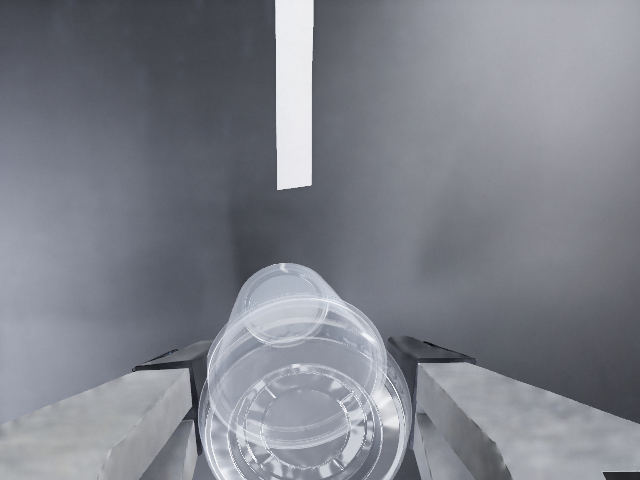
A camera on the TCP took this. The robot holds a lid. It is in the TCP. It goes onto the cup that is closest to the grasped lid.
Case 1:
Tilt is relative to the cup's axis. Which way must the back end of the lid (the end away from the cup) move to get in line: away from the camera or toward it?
Away from the camera

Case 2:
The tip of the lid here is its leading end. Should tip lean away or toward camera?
toward

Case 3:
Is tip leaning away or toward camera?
away

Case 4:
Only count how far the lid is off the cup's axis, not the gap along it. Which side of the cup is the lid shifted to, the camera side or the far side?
The far side, 3 mm.

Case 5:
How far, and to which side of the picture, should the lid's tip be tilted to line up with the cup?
5° to the left

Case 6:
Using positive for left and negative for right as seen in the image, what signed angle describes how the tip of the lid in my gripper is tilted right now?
-5°

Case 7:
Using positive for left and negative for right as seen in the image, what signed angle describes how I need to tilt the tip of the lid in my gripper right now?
5°
